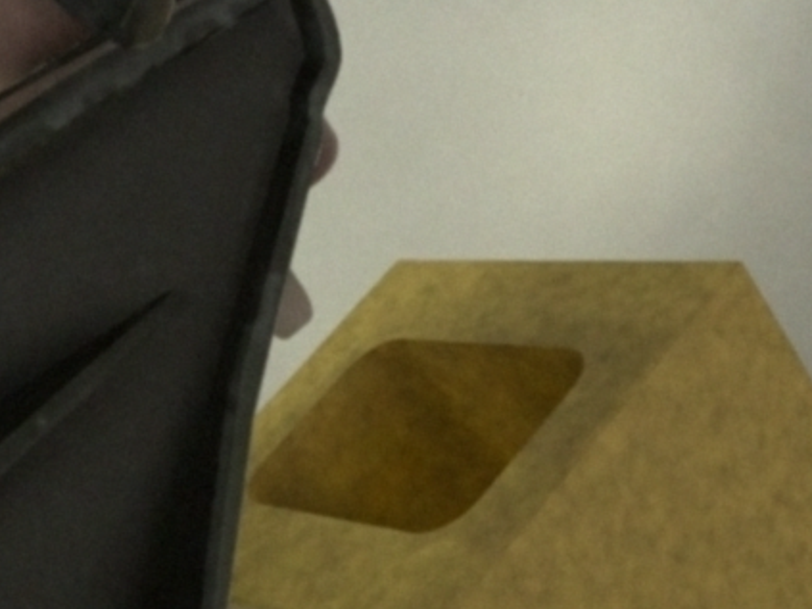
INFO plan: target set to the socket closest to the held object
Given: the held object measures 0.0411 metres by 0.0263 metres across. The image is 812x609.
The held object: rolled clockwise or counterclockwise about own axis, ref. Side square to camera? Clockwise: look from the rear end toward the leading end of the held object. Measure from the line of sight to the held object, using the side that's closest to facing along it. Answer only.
Counterclockwise

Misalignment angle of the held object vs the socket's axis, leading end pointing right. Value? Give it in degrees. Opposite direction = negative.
-2

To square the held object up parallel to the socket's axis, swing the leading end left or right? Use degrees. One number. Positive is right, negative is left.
2

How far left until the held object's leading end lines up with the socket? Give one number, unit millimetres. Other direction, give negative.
-4.8

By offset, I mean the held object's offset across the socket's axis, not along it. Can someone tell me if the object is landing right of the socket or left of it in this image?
It's landing left of it.

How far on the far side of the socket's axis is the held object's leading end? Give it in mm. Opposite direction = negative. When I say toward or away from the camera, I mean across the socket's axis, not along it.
3.1

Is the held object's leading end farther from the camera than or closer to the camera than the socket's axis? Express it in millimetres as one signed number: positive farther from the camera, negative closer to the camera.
3.1

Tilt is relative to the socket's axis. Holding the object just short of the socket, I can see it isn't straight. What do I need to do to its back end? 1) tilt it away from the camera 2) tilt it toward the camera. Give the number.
2

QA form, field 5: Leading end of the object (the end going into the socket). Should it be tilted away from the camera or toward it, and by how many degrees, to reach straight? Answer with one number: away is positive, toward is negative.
2°

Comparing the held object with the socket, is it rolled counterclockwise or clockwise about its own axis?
Clockwise

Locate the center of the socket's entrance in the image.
(407, 428)

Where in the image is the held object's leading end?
(276, 321)

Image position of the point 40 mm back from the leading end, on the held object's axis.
(75, 30)

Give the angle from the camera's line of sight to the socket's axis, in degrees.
63°

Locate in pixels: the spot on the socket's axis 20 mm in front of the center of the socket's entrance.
(314, 303)

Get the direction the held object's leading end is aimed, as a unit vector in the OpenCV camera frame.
[0.51, 0.74, 0.45]

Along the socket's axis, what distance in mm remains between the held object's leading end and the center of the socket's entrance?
19.8 mm

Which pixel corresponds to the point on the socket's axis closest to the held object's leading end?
(315, 304)

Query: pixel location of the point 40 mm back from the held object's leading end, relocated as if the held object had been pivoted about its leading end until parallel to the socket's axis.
(64, 42)

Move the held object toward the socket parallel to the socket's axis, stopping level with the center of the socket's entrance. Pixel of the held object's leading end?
(368, 442)
